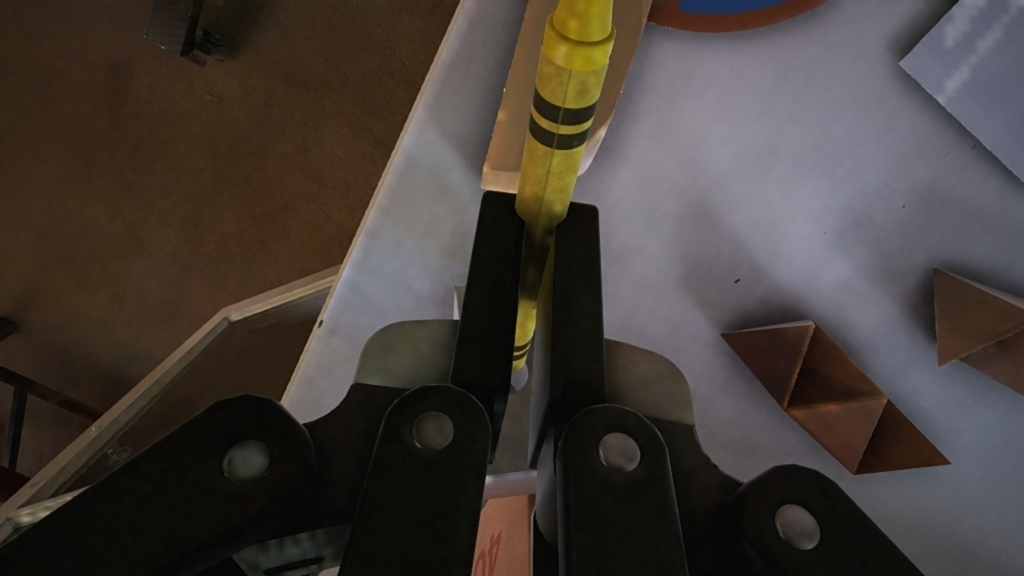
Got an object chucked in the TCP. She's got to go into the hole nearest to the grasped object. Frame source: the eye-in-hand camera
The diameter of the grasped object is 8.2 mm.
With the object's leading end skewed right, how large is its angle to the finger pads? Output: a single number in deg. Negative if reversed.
0
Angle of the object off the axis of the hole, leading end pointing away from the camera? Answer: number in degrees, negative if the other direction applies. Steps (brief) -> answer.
If it were straight, the object would be seen about 24° from end-on
It's seen about 28° from end-on
Its back end leans 28 - 24 = 4° away from the camera, so its leading end points toward the camera
Answer: -4
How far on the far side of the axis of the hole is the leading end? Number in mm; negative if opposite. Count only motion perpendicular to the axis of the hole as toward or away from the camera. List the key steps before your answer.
Leading end at (507, 357), hole at (505, 372)
Gap along the axis ≈ 1.1 mm
Pushed straight in, it lands at (507, 359)
Its miss has a component of 12.8 px away from the camera
Scale that way ≈ 4.07 px/mm
Offset = 12.8 / 4.07 = 3.1 mm
Answer: 3.1
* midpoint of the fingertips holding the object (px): (533, 239)
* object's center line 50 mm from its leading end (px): (540, 209)
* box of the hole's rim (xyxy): [482, 350, 528, 394]
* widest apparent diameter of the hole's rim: 46 px
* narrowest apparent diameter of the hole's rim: 43 px
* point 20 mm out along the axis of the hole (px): (514, 334)
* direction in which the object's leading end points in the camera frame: [-0.11, 0.56, 0.82]
